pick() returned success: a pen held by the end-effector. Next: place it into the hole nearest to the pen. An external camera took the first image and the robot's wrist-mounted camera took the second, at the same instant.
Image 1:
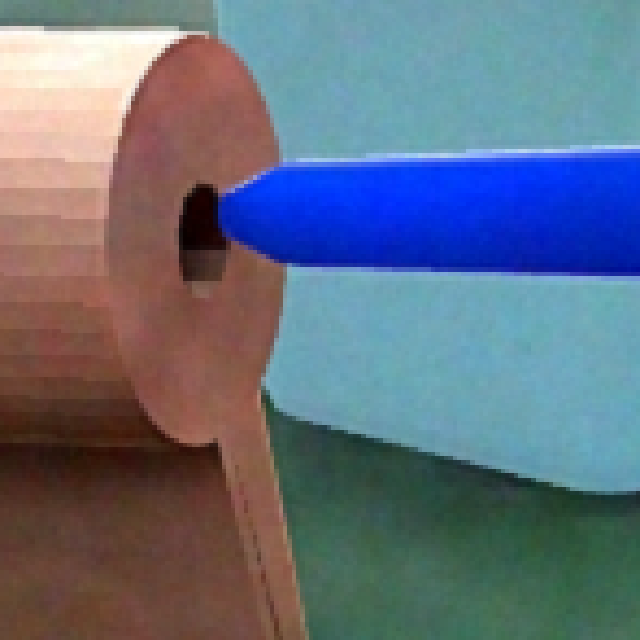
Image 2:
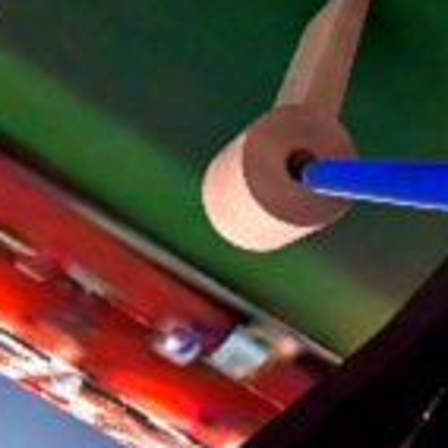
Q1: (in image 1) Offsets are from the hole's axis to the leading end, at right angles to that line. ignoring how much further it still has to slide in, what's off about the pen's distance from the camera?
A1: it's too close
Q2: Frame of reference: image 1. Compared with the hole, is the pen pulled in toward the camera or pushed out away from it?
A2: Pulled in
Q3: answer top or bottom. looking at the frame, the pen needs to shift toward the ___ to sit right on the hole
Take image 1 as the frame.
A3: bottom
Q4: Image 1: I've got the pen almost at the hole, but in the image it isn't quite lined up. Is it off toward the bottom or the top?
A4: top
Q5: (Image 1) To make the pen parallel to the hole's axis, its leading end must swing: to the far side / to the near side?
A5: near side
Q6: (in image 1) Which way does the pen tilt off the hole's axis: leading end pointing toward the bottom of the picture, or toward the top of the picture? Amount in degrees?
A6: down, 1°
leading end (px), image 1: (234, 214)
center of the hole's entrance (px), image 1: (203, 241)
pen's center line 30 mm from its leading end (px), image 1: (619, 212)
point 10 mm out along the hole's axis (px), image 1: (348, 244)
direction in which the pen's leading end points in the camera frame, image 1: [-0.86, -0.03, 0.50]
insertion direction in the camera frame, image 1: [-0.98, -0.04, 0.21]
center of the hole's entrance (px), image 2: (302, 165)
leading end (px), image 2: (308, 174)
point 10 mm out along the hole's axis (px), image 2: (319, 153)
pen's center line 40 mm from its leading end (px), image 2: (428, 183)
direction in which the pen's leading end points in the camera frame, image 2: [-0.58, -0.07, 0.81]
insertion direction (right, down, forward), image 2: [-0.42, 0.19, 0.89]
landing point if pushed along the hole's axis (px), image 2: (303, 178)
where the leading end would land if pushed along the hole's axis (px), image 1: (189, 213)
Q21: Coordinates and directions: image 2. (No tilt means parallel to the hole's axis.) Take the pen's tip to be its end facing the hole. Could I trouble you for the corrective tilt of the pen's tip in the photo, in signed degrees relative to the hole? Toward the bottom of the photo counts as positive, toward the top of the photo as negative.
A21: +14°
